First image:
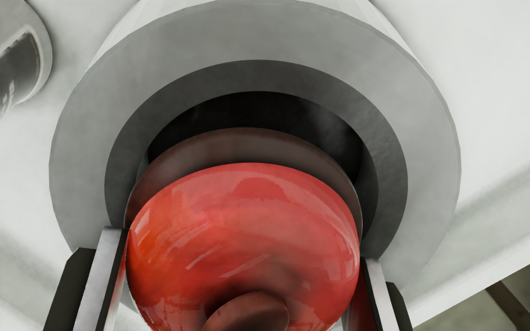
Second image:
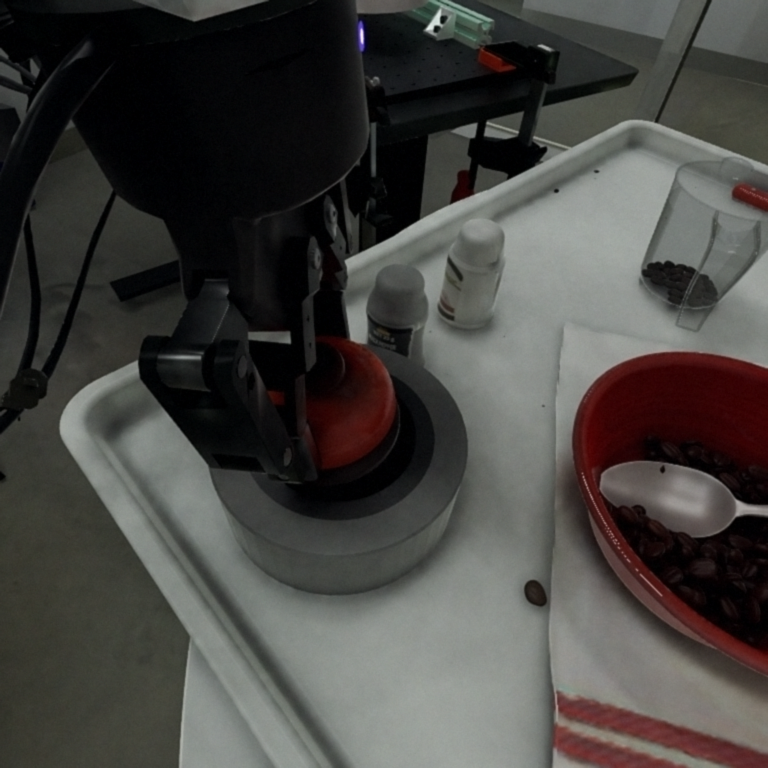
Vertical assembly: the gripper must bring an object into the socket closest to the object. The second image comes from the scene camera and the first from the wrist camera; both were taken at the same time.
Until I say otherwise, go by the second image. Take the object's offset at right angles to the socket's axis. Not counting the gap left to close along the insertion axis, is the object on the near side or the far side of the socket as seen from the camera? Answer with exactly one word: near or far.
far
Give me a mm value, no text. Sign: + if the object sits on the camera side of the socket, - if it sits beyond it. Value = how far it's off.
-4
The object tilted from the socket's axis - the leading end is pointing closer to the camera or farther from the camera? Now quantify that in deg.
0°
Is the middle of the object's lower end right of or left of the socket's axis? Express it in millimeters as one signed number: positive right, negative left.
-7
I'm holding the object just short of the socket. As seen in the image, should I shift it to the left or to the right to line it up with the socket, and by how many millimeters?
To the right, 7 mm
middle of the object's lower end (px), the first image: (244, 228)
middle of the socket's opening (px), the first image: (257, 202)
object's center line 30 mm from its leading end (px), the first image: (245, 300)
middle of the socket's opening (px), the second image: (340, 431)
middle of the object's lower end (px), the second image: (325, 420)
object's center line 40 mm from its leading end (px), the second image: (318, 366)
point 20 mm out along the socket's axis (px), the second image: (339, 406)
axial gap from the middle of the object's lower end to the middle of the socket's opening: 4 mm
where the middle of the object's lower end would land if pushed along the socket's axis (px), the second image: (326, 425)
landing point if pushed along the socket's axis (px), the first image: (244, 221)
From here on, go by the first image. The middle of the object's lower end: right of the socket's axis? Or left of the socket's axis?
left
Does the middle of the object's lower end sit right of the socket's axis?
no
